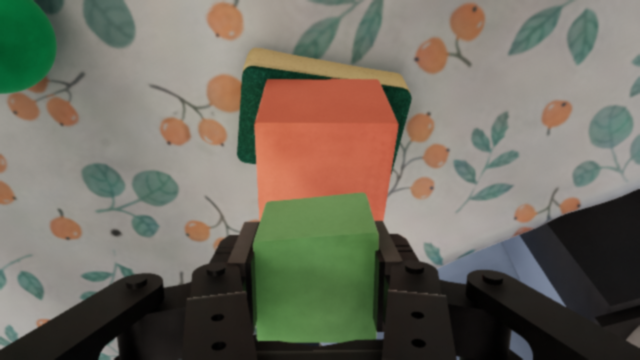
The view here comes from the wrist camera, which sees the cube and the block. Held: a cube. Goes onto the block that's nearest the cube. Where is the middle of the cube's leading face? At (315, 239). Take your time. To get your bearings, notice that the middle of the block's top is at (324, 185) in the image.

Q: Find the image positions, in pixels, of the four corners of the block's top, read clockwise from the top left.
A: (252, 120), (399, 123), (383, 240), (259, 239)

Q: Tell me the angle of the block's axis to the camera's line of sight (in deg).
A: 32 deg

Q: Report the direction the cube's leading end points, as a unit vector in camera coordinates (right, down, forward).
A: [-0.03, -0.26, 0.97]

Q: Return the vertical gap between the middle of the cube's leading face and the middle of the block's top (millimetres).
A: 61 mm

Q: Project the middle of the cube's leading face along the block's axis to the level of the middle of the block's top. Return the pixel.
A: (314, 162)

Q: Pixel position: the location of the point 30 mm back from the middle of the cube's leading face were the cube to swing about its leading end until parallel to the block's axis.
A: (316, 297)

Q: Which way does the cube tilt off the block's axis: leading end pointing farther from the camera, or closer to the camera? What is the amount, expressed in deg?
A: Farther, 16 deg

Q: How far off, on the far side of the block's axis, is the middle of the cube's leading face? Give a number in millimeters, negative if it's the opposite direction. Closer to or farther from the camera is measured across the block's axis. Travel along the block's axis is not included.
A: -14

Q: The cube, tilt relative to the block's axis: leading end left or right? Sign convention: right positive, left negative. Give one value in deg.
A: -1

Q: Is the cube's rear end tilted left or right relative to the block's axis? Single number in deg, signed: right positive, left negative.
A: 1
